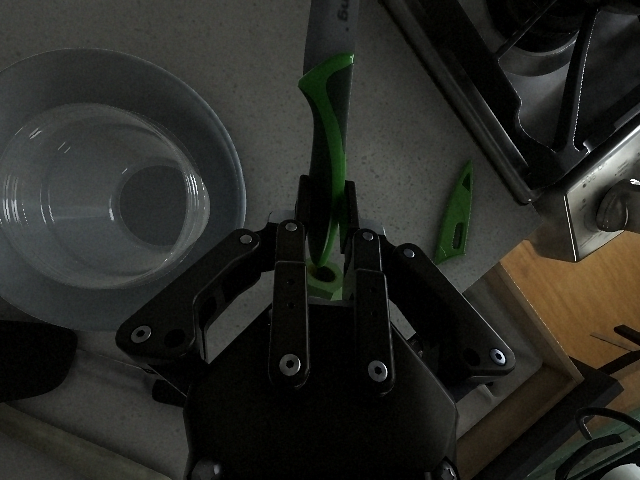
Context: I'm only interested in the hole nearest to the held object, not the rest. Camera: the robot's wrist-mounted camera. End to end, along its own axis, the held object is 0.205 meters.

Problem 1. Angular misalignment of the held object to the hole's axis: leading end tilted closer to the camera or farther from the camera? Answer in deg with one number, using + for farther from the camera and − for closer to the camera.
9
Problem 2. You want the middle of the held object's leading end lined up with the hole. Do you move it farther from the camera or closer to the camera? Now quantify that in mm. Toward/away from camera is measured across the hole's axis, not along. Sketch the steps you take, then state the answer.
Leading end at (319, 265), hole at (322, 273)
Gap along the axis ≈ 5.3 mm
Pushed straight in, it lands at (316, 271)
Its miss has a component of 1.1 px closer to the camera
Scale that way ≈ 0.86 px/mm
Offset = 1.1 / 0.86 = 1.3 mm
Final answer: Farther, 1.3 mm
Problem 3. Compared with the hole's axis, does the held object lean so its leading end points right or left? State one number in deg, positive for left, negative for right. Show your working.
Leading end at (319, 265)
50 mm back along its center line: (323, 200)
If it were straight, that would be at (345, 201)
The difference has a component of 20.0 px left
At about 1.73 px/mm, that's 20.0 / 1.73 = 11.6 mm
Its tail end leans asin(11.6 / 50) = 13° that way, so its leading end points right
Final answer: -13
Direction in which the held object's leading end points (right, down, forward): [-0.06, 0.80, 0.59]
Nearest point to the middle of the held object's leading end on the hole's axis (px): (324, 267)
